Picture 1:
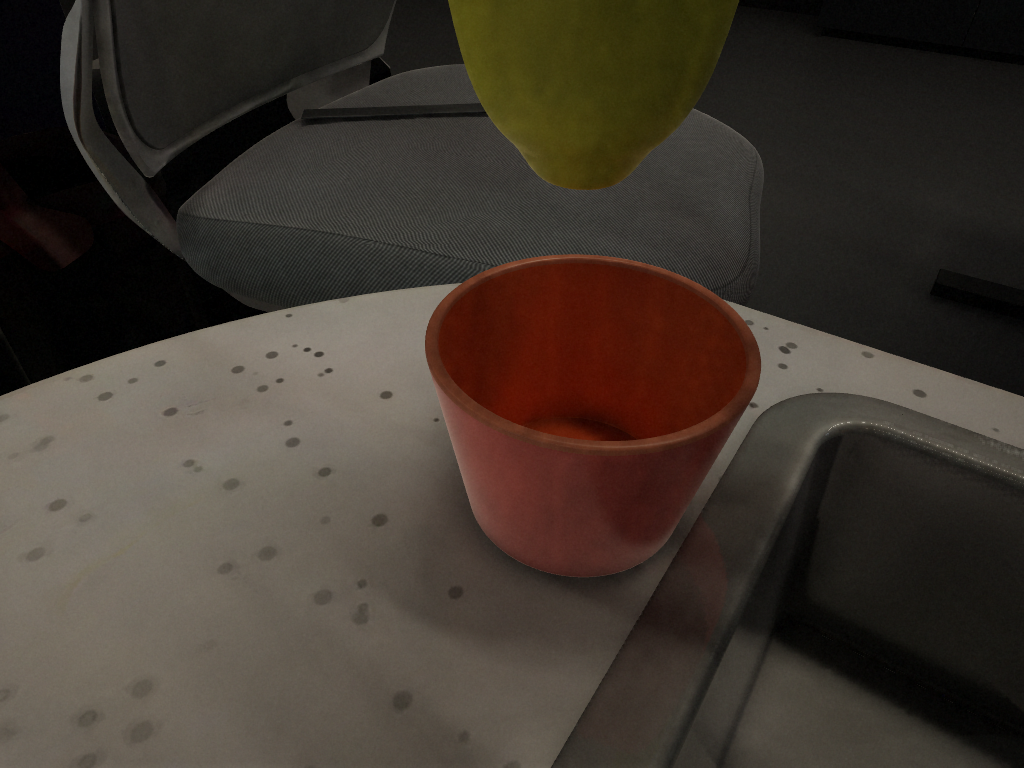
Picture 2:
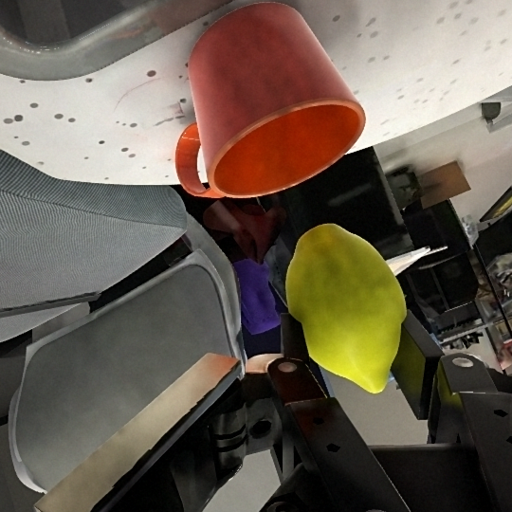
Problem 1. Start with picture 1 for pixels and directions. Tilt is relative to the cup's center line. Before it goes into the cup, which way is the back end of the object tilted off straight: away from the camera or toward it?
The back end is tilted 3° away from the camera.

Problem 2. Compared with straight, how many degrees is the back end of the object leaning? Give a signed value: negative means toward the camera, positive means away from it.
+3°

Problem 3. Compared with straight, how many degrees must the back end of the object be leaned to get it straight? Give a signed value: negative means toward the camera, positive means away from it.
-3°

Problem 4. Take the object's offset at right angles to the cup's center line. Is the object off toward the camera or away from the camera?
away from the camera

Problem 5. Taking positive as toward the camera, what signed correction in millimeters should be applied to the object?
+1.5 mm

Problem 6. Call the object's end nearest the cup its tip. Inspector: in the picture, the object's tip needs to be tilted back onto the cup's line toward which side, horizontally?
Left

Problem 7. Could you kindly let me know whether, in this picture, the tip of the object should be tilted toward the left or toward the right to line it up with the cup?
The tip should be tilted toward the left.

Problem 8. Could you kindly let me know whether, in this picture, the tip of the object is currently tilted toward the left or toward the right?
The tip is tilted toward the right.

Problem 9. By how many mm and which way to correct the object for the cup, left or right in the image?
3.6 mm right

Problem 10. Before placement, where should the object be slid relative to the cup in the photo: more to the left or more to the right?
It should be slid more to the right.

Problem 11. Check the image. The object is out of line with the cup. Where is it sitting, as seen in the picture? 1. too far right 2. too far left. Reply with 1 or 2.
2
